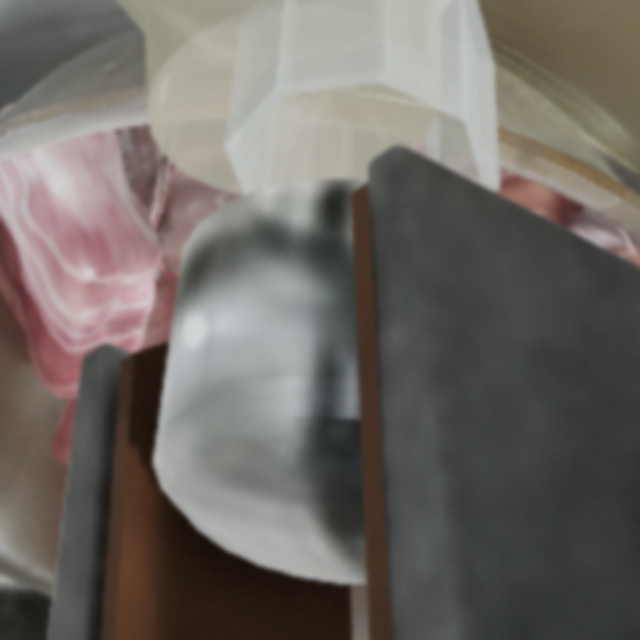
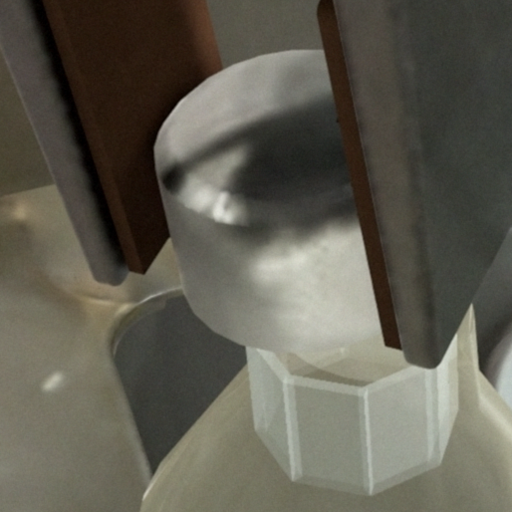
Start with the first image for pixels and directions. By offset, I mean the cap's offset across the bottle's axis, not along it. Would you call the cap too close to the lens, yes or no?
No

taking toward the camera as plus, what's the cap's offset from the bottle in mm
-4.1 mm

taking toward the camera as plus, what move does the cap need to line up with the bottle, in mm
+4.1 mm

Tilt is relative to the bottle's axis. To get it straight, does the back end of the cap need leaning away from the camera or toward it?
Toward the camera

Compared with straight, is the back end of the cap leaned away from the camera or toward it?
Away from the camera

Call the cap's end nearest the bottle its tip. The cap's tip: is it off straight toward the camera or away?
Toward, by 4°.
